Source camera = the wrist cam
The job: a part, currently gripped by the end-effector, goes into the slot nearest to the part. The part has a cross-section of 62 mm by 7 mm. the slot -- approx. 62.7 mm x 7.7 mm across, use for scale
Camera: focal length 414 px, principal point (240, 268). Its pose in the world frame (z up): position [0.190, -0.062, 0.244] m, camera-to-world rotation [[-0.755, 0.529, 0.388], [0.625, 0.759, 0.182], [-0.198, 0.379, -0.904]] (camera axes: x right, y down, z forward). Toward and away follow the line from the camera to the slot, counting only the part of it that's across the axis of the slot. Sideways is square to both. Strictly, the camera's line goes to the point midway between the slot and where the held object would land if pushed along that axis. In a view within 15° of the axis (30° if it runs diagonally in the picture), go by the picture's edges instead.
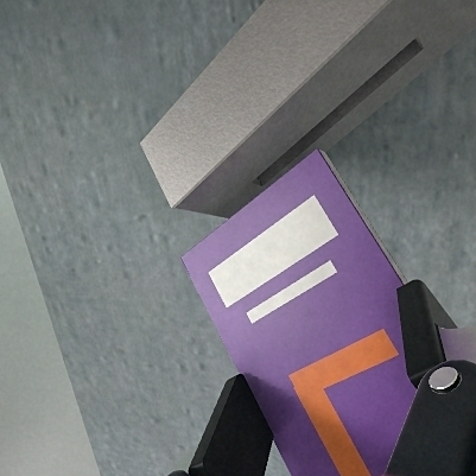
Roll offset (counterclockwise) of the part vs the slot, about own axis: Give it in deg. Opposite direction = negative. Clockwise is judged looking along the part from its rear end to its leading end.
0
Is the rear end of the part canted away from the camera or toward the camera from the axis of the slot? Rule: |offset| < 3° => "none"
Away
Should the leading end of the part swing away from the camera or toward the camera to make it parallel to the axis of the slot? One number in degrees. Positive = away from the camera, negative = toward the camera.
6
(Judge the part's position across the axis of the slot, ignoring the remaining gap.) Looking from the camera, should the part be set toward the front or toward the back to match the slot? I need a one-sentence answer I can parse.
It should be set toward the front.
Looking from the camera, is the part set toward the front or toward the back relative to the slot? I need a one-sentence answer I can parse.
It is set toward the back.
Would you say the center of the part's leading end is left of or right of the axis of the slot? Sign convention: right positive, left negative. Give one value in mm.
-36.8
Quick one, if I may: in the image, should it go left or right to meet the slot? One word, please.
right
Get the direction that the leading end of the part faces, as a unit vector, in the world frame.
[-0.02, -0.91, -0.42]
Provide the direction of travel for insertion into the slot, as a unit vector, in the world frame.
[0.00, -0.86, -0.51]
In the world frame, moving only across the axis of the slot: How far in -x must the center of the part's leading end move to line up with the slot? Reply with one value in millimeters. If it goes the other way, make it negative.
37.0
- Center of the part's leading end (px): (246, 209)
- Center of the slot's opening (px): (329, 121)
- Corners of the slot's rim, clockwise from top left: (250, 182), (418, 35), (423, 48), (262, 186)
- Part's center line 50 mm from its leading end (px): (321, 343)
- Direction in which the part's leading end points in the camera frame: [-0.47, -0.86, 0.21]
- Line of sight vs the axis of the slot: 62°
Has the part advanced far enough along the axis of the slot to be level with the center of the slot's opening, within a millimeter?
No
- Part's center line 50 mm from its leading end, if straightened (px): (320, 343)
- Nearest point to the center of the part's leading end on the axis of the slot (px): (342, 140)
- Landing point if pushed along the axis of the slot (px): (236, 191)
